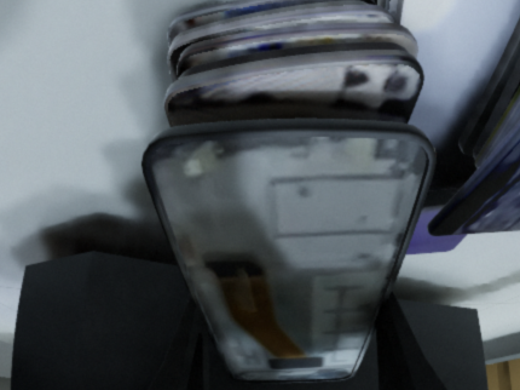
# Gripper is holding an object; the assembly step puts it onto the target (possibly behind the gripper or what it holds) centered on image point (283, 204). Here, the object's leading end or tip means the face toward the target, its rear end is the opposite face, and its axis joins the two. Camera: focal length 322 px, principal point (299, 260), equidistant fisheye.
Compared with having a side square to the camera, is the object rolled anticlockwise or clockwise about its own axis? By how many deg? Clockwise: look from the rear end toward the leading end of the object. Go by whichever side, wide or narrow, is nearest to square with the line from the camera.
0 degrees
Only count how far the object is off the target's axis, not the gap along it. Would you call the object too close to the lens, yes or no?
No
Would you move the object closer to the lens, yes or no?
Yes
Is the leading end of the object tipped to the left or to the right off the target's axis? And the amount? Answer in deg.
1 degree right
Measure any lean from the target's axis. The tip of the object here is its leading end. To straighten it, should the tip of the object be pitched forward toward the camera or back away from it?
The tip should be pitched forward toward the camera.
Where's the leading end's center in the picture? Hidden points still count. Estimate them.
(291, 306)
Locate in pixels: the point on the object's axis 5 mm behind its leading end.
(291, 316)
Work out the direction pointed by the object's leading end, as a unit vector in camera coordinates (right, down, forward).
[-0.04, -0.76, 0.65]
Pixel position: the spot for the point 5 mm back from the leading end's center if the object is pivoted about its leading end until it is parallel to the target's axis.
(291, 317)
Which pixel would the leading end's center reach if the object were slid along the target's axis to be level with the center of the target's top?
(287, 228)
